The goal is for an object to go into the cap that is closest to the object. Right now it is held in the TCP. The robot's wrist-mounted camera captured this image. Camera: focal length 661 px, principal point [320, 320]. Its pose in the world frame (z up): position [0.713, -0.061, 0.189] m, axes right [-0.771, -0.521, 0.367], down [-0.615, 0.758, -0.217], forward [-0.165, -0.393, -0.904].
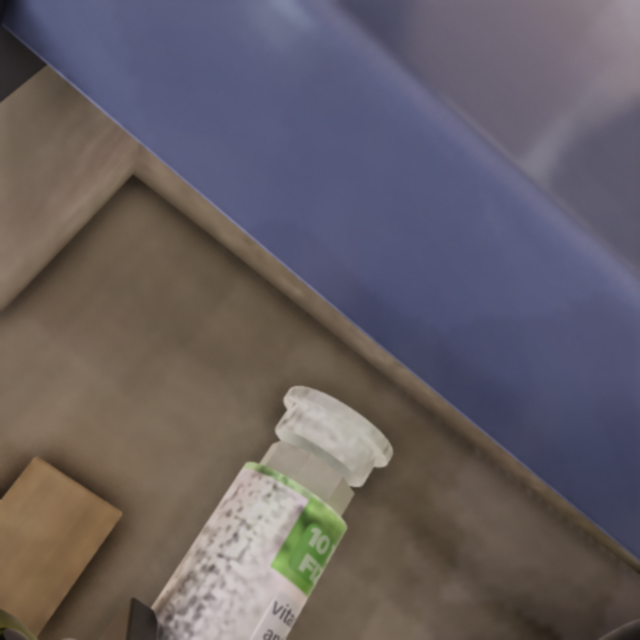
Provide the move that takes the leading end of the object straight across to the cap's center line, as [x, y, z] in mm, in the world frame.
[-4.5, -0.6, -15.8]

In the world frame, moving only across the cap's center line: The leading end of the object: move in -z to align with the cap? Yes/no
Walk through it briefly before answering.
Move right ≈ -0.3 mm, along [-0.96, 0.01, 0.29]
Move away from the camera ≈ 16.4 mm, along [-0.29, -0.03, -0.96]
z: -0.3 × 0.29 + 16.4 × -0.96 = -15.8 mm
Answer: yes

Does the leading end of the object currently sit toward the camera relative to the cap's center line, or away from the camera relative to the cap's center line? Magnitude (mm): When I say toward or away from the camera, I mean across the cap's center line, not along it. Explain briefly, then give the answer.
Leading end at [312, 468], cap at [317, 457]
Gap along the axis ≈ 6.1 mm
Pushed straight in, it lands at [325, 447]
Its miss has a component of 12.9 px toward the camera
Scale that way ≈ 0.78 px/mm
Offset = 12.9 / 0.78 = 16.5 mm
Answer: toward, 16.5 mm

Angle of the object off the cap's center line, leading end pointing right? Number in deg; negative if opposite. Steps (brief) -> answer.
Leading end at [312, 468]
30 mm back along its center line: [244, 578]
If it were straight, that would be at [243, 577]
The difference has a component of 1.3 px right
At about 4.36 px/mm, that's 1.3 / 4.36 = 0.3 mm
Its tail end leans asin(0.3 / 30) = 1° that way, so its leading end points left
Answer: -1

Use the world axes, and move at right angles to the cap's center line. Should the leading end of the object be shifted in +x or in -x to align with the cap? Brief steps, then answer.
Move right ≈ -0.3 mm, along [-0.96, 0.01, 0.29]
Move away from the camera ≈ 16.4 mm, along [-0.29, -0.03, -0.96]
x: -0.3 × -0.96 + 16.4 × -0.29 = -4.5 mm
Answer: -x

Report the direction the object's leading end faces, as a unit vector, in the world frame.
[-0.01, -1.00, -0.02]

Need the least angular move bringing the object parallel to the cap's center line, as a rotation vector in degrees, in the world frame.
[-3, 0, 0]

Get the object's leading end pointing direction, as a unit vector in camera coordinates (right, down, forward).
[0.52, -0.75, 0.41]

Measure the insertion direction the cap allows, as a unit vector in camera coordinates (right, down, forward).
[0.53, -0.77, 0.36]

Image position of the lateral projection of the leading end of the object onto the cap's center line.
[305, 476]
